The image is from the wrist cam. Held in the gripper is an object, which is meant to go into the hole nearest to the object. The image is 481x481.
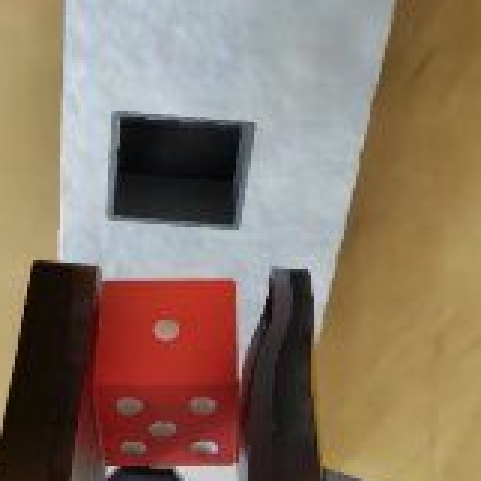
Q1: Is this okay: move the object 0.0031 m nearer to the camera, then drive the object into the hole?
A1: Not yet. Tilt the object's rear end 4° nearer to the camera, pivoting on its leading end. Roll it 6° clockwise, as seen from its rear end. Then make that move, and guide it straight in.
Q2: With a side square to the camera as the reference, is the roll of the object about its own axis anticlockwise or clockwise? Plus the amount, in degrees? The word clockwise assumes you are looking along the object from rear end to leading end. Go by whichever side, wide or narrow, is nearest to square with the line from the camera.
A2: Anticlockwise, 3°
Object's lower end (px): (170, 320)
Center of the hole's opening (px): (178, 172)
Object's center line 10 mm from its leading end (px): (168, 395)
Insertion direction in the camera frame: [0.02, -0.67, 0.74]
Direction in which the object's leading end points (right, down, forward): [0.01, -0.72, 0.69]
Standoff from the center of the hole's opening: 0.0219 m
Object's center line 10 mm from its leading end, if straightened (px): (167, 390)
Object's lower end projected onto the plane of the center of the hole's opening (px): (177, 192)
